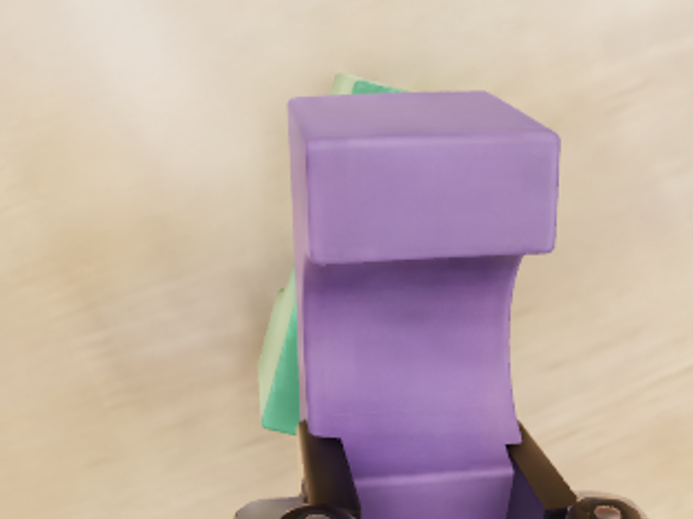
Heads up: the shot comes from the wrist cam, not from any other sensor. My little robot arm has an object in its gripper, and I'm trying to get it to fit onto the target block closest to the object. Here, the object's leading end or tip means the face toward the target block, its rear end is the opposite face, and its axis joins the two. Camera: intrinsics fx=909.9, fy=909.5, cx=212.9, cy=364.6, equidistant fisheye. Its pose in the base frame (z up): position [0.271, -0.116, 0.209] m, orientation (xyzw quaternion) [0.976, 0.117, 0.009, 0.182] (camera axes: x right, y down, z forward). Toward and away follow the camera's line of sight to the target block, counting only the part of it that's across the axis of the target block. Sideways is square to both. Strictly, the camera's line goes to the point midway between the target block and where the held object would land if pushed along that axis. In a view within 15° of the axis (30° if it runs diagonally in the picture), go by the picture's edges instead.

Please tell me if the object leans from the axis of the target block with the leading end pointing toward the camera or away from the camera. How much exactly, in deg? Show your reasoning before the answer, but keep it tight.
Leading end at (391, 284)
30 mm back along its center line: (422, 350)
If it were straight, that would be at (420, 335)
The difference has a component of 14.4 px away from the camera
At about 5.65 px/mm, that's 14.4 / 5.65 = 2.5 mm
Its rear end leans asin(2.5 / 30) = 5° that way, so its leading end points toward the camera
Final answer: 5 deg toward
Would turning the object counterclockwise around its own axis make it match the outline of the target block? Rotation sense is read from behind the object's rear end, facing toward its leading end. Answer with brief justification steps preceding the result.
Across its leading end, its midline runs from (295, 290) to (484, 279)
Matched to the target block, that would run from (298, 262) to (479, 306)
So it's rolled about 17° counterclockwise
Final answer: no
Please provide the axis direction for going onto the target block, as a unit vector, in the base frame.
[0.00, 0.00, -1.00]
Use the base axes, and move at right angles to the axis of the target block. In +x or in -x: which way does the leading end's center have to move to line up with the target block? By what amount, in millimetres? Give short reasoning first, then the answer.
Move right ≈ 0.6 mm, along [0.69, 0.72, 0.00]
Move away from the camera ≈ 2.1 mm, along [0.72, -0.69, 0.00]
x: 0.6 × 0.69 + 2.1 × 0.72 = 1.9 mm
Final answer: 1.9 mm +x
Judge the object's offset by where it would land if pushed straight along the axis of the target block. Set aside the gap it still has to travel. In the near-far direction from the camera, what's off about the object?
It's too near the camera.
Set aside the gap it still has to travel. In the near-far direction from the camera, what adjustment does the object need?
Move it farther from the camera.
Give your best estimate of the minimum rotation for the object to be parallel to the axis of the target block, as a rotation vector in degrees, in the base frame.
[-5, -2, 0]
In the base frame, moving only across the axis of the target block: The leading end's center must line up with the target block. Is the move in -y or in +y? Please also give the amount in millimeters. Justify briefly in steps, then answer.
Move right ≈ 0.6 mm, along [0.69, 0.72, 0.00]
Move away from the camera ≈ 2.1 mm, along [0.72, -0.69, 0.00]
y: 0.6 × 0.72 + 2.1 × -0.69 = -1.0 mm
Final answer: 1.0 mm -y
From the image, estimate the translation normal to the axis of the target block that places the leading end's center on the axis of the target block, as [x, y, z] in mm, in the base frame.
[1.9, -1.0, 0.0]
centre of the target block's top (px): (395, 284)
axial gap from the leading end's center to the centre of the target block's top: 4.9 mm
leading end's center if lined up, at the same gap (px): (399, 291)
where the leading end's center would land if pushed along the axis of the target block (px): (387, 277)
